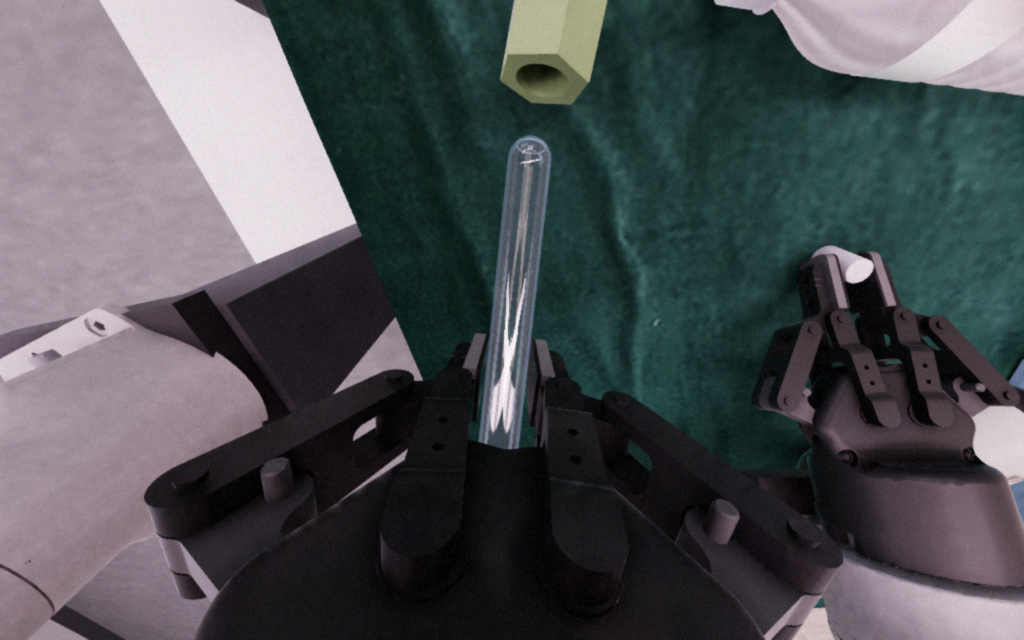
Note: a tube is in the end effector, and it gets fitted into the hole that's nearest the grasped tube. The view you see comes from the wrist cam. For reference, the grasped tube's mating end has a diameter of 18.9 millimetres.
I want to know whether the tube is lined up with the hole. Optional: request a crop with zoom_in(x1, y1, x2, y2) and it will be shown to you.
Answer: zoom_in(370, 0, 650, 280)
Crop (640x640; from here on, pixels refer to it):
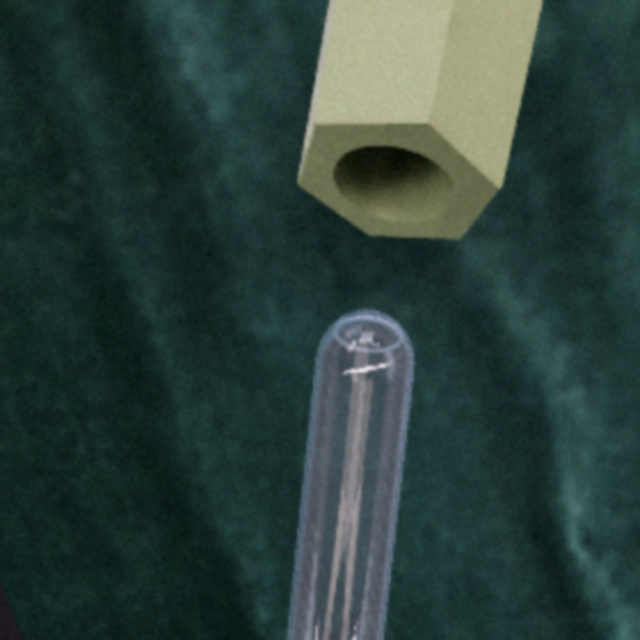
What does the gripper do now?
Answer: Tilt the tube's tail end 5° left and 6° away from the camera, pivoting on its leading end. Move the tube 1.7 mm toward the camera. Then slide it straight in.
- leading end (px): (370, 316)
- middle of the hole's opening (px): (394, 187)
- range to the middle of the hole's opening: 16.8 cm
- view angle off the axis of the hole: 62°
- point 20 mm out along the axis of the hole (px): (372, 302)
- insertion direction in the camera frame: [0.20, -0.97, -0.16]
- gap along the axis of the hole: 21.8 mm
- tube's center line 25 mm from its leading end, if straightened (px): (343, 450)
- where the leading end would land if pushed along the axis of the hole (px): (394, 192)
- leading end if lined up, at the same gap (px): (370, 312)
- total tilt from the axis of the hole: 8°
